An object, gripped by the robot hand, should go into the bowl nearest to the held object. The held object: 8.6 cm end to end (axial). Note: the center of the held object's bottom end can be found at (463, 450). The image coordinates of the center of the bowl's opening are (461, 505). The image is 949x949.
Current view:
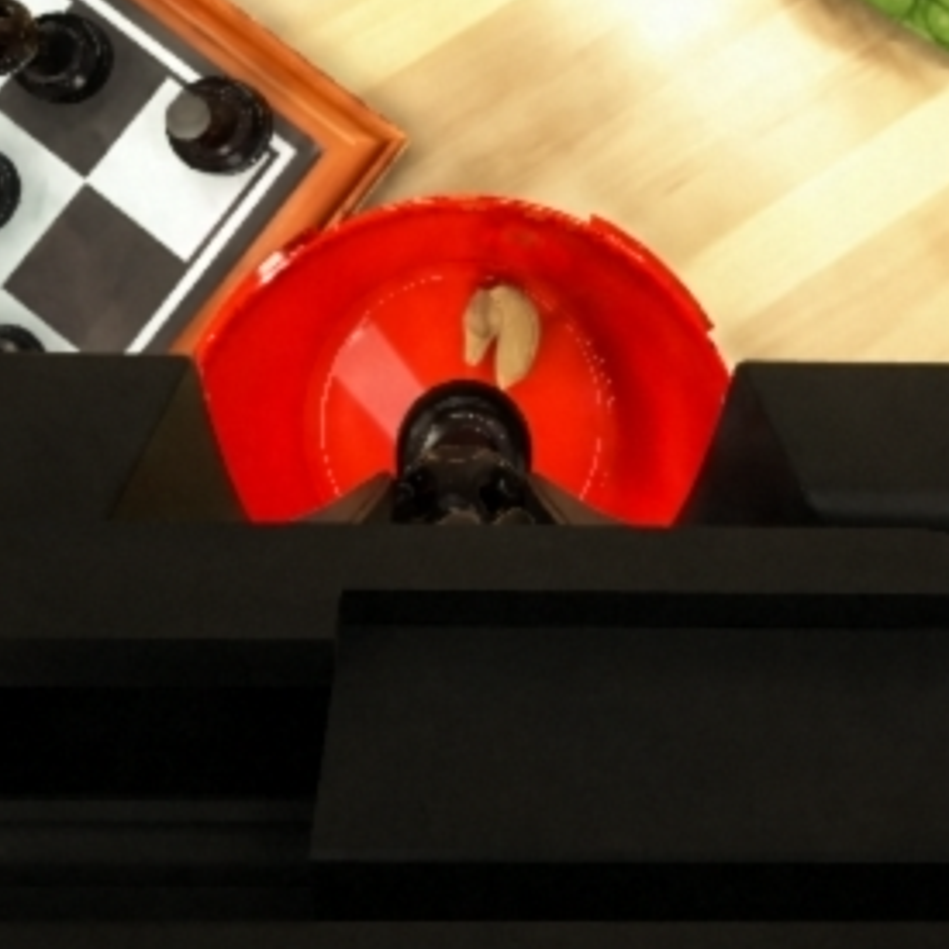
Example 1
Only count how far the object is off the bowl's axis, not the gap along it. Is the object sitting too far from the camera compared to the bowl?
No
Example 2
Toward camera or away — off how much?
12.6 mm toward the camera.
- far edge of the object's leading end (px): (465, 525)
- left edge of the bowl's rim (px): (158, 515)
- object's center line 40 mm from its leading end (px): (465, 513)
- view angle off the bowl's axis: 18°
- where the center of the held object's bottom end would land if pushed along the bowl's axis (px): (463, 446)
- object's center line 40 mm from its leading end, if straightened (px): (465, 516)
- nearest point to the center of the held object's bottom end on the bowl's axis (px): (461, 510)
